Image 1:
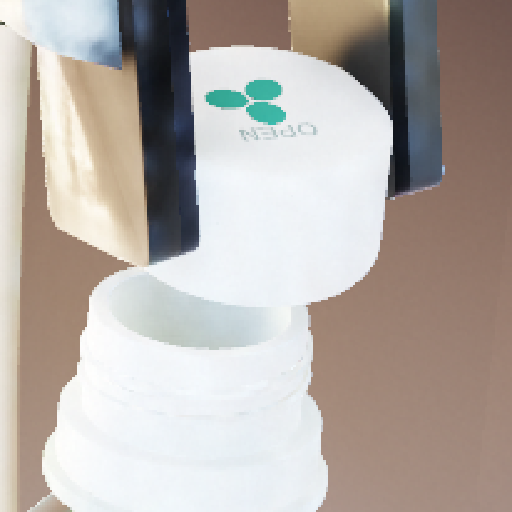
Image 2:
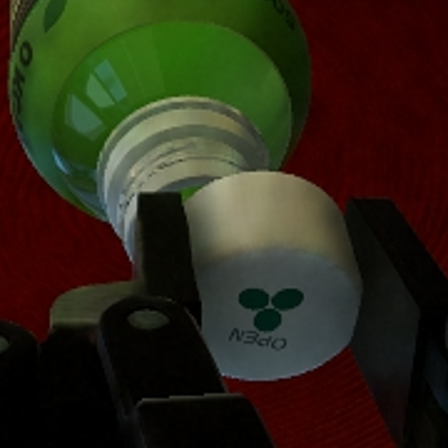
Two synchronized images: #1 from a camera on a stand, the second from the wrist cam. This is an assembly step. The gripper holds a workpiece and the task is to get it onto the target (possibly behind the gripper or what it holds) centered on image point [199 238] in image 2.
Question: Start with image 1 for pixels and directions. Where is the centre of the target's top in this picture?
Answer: (199, 307)
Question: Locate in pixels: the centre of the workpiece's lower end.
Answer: (247, 240)
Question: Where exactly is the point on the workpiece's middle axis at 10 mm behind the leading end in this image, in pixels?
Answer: (256, 165)
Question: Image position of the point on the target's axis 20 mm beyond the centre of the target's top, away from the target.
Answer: (214, 146)
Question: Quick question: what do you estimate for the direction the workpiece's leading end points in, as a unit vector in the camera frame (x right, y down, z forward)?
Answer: [-0.12, 0.84, 0.52]
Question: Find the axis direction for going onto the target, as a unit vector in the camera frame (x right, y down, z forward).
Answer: [-0.10, 0.91, 0.41]
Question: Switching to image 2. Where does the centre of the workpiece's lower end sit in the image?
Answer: (254, 239)
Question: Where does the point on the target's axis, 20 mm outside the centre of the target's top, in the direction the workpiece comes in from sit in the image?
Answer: (218, 313)
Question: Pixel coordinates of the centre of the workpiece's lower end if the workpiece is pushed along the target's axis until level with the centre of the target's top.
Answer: (248, 221)
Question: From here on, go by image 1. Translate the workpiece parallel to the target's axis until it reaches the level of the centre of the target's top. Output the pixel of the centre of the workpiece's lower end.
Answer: (243, 283)
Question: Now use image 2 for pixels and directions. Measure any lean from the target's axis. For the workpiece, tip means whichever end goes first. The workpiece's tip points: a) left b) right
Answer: b
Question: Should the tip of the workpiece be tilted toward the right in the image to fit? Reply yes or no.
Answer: no
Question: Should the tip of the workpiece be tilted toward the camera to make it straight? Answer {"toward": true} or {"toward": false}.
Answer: {"toward": false}
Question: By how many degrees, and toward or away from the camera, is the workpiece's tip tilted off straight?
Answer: 5.2 degrees, toward the camera.
